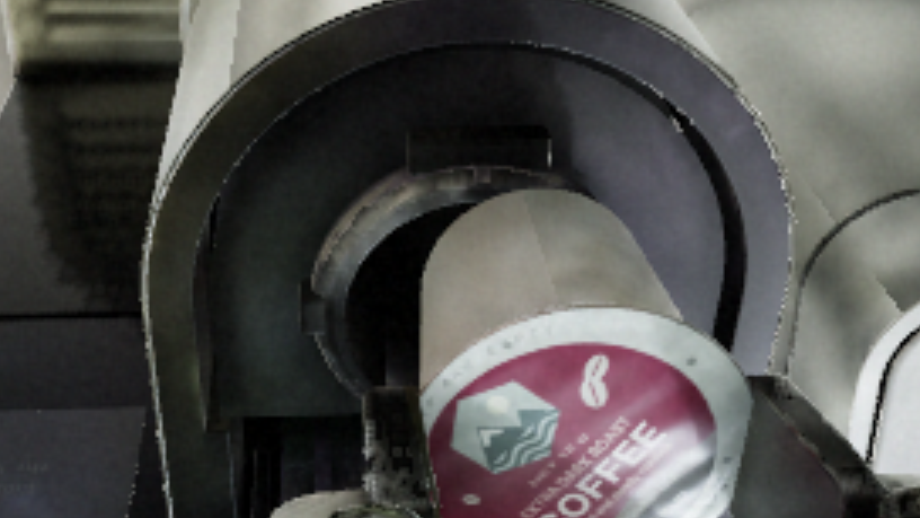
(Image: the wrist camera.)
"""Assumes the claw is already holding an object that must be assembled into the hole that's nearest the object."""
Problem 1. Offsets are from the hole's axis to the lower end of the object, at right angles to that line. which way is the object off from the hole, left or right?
right
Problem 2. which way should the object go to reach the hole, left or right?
left
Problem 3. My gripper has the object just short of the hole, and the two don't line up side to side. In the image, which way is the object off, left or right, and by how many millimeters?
Right, 11.0 mm
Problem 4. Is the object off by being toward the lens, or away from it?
Toward the lens, 8.7 mm.
